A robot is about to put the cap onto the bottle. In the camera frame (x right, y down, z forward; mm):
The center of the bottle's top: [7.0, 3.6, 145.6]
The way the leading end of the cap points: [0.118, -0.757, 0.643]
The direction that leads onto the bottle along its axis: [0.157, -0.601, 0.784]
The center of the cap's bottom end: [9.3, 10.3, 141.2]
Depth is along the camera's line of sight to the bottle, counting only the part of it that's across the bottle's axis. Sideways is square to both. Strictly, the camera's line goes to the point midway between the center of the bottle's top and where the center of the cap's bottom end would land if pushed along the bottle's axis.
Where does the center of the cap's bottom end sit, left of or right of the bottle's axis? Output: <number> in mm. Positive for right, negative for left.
3.7

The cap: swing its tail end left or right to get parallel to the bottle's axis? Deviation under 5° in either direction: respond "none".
none

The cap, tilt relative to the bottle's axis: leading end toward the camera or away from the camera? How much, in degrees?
Toward, 12°

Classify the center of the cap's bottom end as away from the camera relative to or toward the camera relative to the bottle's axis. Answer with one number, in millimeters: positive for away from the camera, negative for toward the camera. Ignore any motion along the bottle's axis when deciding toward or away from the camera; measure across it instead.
2.3
